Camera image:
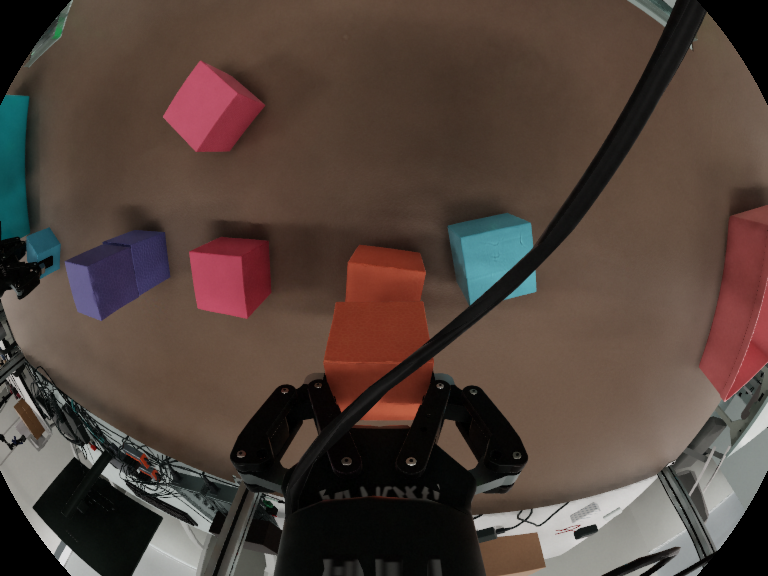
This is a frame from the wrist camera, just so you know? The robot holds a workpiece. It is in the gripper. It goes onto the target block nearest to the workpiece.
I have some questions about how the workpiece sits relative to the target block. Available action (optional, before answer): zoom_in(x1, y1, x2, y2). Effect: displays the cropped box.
zoom_in(270, 220, 460, 410)
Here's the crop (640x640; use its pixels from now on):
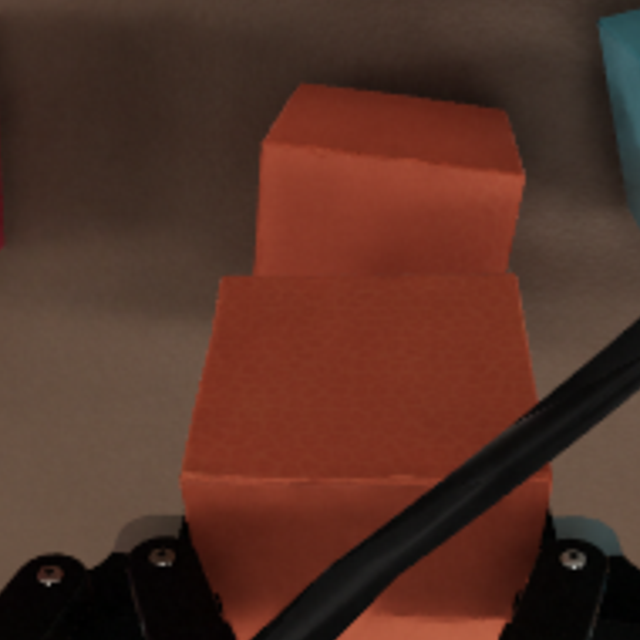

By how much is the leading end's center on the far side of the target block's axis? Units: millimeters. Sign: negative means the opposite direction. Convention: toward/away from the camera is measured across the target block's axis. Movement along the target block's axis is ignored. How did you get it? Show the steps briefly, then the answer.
Leading end at (369, 381), target block at (378, 284)
Gap along the axis ≈ 22.3 mm
Pushed straight on, it lands at (375, 332)
Its miss has a component of 48.9 px further from the camera
Scale that way ≈ 3.7 px/mm
Offset = 48.9 / 3.7 = 13.2 mm
=> 13.2

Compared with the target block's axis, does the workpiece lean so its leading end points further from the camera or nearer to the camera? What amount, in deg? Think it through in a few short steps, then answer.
If it were straight, the workpiece would be seen about 32° from end-on
It's seen about 42° from end-on
Its rear end leans 42 - 32 = 10° further from the camera, so its leading end points nearer to the camera
=> 10° nearer

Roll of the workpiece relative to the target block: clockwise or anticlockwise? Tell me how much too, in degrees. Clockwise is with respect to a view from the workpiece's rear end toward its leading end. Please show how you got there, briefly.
Across its leading end, its midline runs from (231, 380) to (507, 379)
Matched to the target block, that would run from (231, 369) to (505, 390)
So it's rolled about 6° anticlockwise
=> 6° anticlockwise

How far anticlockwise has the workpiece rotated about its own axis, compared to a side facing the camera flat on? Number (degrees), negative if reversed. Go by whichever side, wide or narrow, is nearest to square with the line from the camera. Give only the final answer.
0

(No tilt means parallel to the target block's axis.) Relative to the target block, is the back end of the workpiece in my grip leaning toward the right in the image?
Yes
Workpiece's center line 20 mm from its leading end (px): (369, 444)
